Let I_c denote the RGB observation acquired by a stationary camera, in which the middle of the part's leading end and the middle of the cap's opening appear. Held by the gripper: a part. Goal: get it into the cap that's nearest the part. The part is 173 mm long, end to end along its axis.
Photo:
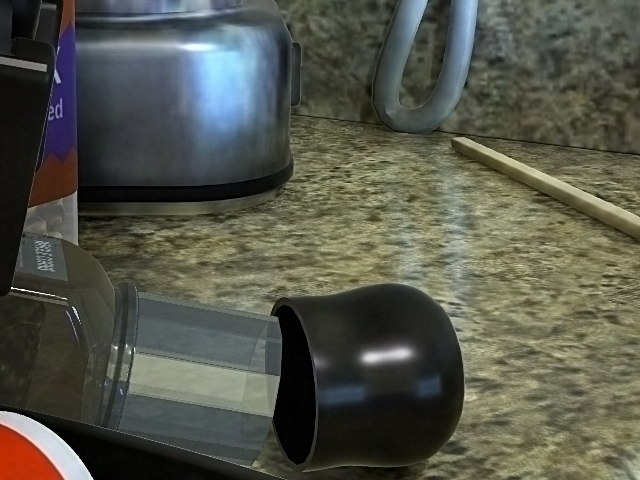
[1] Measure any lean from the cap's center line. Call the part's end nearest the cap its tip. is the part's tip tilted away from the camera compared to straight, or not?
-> no
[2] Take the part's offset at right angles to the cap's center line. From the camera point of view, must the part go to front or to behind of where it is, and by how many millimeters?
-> To front, 3.4 mm
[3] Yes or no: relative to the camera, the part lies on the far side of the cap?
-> Yes
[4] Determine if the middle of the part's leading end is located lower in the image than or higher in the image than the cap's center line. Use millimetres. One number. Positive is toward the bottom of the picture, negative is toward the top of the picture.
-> 0.6
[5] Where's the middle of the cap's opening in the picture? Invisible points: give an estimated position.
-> (290, 384)
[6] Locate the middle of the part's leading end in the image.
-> (260, 389)
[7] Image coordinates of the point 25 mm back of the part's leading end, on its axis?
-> (168, 374)
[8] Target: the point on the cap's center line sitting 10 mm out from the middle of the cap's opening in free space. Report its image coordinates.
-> (254, 388)
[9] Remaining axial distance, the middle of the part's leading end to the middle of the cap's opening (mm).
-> 7.4 mm
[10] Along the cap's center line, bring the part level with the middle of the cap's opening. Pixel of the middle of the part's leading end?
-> (286, 387)
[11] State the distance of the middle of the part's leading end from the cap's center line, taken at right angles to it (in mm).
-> 3.5
